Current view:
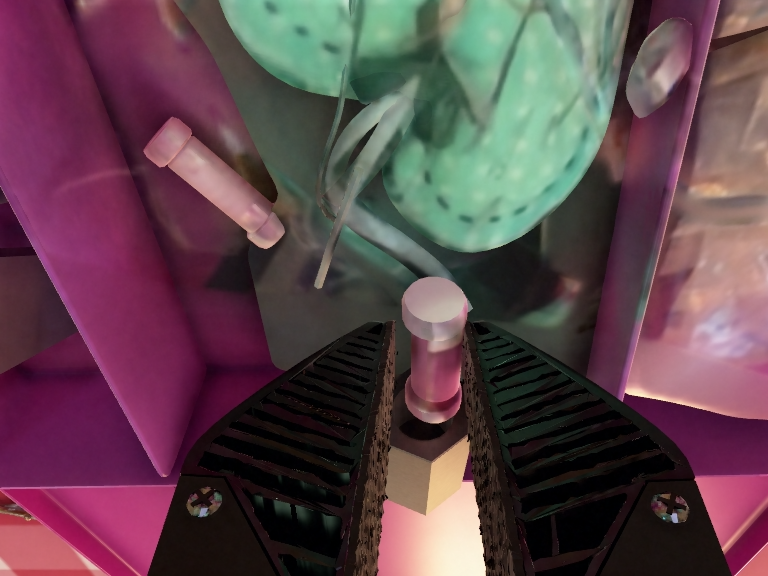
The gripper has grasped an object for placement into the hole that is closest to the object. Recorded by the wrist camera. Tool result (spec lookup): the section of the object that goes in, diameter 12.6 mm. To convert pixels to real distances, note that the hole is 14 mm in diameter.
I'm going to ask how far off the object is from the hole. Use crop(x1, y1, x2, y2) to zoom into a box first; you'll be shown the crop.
crop(340, 310, 550, 520)
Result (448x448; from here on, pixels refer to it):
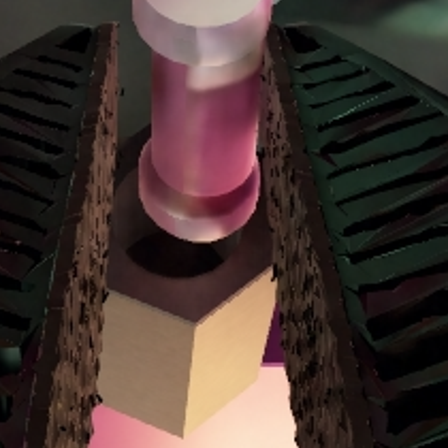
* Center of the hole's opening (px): (177, 215)
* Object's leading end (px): (197, 193)
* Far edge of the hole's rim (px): (182, 154)
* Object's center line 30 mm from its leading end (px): (216, 19)
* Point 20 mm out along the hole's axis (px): (183, 128)
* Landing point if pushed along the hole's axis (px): (197, 199)
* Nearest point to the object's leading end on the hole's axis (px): (177, 210)

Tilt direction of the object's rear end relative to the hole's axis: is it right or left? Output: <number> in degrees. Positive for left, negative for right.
0

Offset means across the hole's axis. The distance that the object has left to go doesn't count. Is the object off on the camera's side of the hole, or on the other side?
the other side

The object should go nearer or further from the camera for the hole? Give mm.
Nearer, 2 mm.

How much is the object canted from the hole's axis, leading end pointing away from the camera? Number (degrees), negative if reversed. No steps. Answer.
-6

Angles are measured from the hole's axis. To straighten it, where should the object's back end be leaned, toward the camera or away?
It should be leaned toward the camera.
